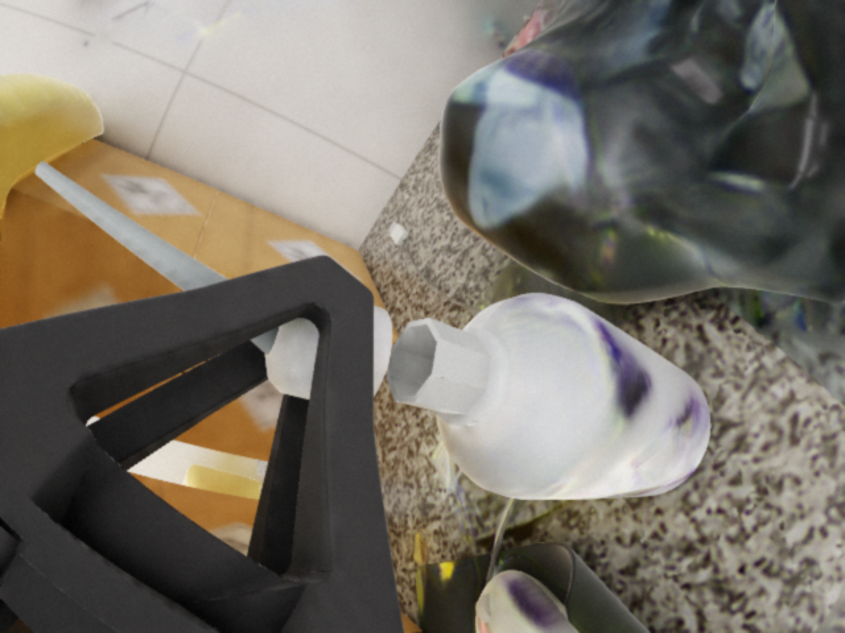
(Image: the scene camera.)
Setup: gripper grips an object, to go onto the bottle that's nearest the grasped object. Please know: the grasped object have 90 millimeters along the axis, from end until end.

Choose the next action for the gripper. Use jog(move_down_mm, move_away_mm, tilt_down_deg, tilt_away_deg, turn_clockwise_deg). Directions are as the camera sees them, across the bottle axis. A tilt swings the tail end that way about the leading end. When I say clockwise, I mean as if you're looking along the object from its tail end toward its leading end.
jog(-2.7, -11.8, -2, -4, 0)
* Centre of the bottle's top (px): (411, 360)
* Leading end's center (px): (365, 358)
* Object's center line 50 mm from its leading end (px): (155, 294)
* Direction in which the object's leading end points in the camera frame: [0.82, 0.29, 0.49]
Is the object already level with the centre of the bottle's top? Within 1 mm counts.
No
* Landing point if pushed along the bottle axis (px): (382, 363)
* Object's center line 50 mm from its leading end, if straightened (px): (156, 287)
